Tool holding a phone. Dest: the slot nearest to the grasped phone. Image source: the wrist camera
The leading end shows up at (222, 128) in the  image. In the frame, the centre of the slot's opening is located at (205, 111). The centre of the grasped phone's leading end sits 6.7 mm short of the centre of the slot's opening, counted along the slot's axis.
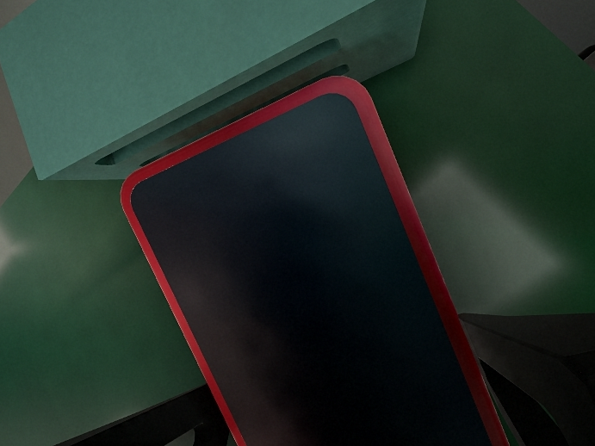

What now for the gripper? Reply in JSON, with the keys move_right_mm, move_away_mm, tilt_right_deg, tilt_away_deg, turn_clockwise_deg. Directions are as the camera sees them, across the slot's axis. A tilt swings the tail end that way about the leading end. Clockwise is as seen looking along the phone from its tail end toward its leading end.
{"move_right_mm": -3.0, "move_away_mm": 0.3, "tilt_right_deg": -4, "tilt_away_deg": -9, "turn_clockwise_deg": -3}
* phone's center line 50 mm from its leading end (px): (288, 278)
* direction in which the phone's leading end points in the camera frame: [-0.40, -0.91, -0.09]
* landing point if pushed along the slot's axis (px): (214, 107)
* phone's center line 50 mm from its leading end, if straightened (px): (280, 288)
